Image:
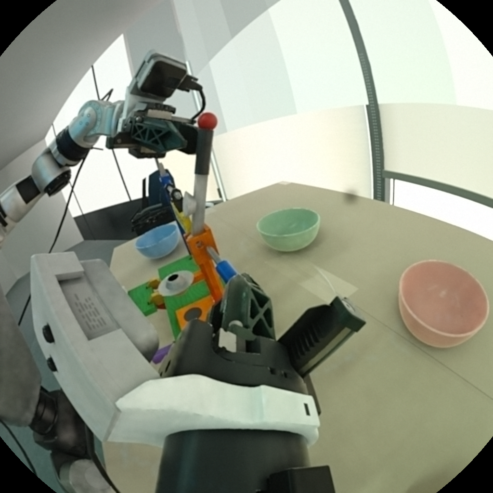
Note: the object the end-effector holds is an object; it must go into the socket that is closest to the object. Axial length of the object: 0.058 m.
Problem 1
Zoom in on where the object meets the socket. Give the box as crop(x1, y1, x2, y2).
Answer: crop(180, 210, 280, 310)
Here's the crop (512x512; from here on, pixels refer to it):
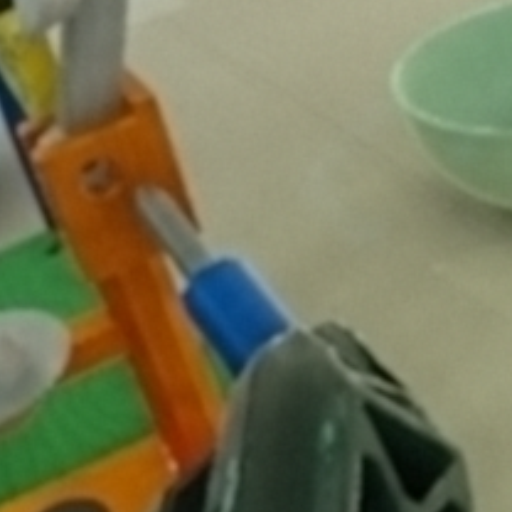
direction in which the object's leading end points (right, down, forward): [-0.56, -0.60, 0.56]
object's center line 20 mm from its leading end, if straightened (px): [180, 239]
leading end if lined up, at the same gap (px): [103, 184]
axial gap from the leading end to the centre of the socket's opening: 2.7 mm
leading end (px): [142, 192]
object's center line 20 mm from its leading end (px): [199, 268]

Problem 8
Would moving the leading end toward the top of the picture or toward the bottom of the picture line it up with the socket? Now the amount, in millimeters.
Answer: 2.7 mm up

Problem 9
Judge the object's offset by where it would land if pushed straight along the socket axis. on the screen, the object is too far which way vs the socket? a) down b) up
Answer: a
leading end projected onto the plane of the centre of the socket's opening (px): [138, 186]
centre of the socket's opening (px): [99, 178]

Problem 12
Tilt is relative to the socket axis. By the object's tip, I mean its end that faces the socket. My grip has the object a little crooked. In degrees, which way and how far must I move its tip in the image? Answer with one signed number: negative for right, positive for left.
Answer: -9°
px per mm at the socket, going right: 5.7

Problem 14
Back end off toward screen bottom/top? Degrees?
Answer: Toward screen bottom, 19°

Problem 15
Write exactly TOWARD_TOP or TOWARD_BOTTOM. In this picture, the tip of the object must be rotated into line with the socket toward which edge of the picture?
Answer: TOWARD_BOTTOM
